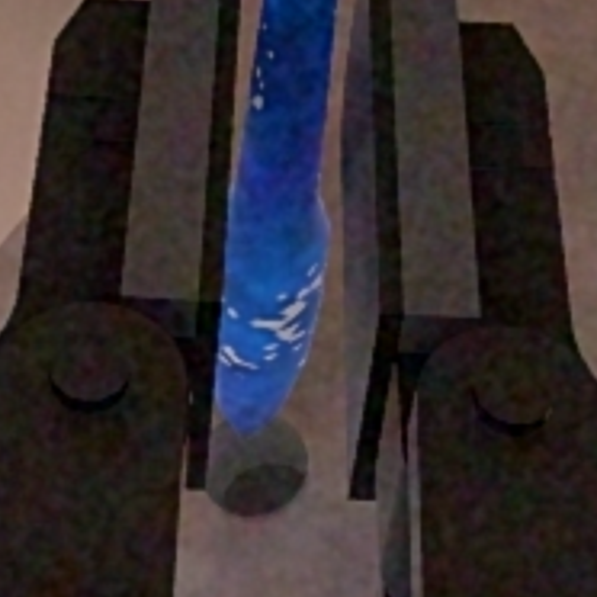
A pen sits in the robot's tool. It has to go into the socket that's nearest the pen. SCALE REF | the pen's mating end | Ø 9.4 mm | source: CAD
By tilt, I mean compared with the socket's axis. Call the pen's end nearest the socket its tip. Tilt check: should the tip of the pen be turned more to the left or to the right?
right

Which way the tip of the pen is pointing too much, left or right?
It points too much to the left.

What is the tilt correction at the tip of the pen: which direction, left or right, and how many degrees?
Right, 10°

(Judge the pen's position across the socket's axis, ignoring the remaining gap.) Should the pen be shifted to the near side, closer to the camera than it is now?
Yes
